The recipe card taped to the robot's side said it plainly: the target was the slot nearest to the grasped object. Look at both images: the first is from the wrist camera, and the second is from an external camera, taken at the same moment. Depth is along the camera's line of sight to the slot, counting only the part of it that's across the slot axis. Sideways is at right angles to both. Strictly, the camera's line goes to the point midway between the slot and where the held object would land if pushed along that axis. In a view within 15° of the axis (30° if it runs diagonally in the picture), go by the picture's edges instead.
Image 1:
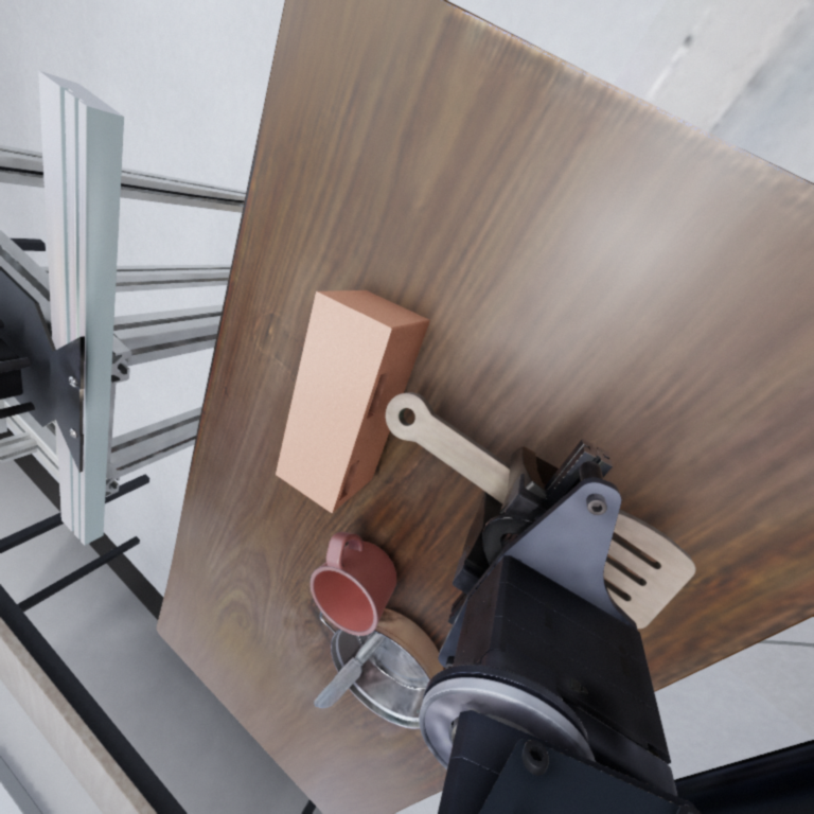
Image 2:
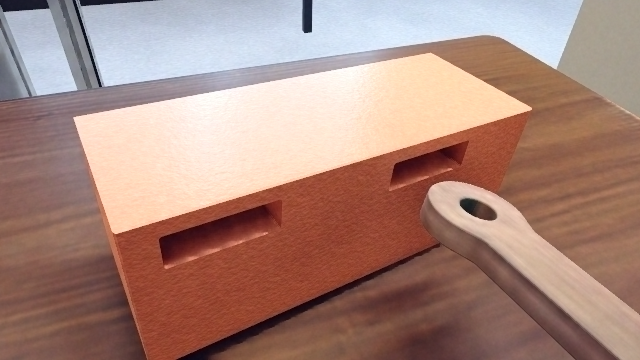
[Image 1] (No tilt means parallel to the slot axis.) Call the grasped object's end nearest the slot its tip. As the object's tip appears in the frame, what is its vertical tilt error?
Tip tilted up
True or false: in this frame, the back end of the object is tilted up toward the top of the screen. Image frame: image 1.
False
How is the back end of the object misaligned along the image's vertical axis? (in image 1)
Tilted down
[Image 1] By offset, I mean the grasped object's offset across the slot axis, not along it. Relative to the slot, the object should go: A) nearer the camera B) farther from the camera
A
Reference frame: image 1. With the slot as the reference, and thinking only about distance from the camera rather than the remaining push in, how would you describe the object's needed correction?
Closer to the camera
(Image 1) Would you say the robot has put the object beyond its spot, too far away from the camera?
Yes
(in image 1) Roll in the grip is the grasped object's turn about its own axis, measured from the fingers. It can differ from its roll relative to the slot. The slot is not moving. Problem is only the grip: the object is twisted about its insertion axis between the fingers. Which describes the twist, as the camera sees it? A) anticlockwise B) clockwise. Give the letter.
B
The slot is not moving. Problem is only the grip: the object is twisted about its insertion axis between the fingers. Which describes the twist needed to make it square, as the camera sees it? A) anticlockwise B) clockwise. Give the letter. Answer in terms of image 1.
A
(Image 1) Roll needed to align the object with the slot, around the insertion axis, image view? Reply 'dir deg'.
ccw 11
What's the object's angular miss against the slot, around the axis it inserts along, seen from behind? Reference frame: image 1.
11 degrees clockwise
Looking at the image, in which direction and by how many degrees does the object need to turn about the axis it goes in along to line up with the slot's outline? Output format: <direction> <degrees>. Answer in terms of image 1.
counterclockwise 11
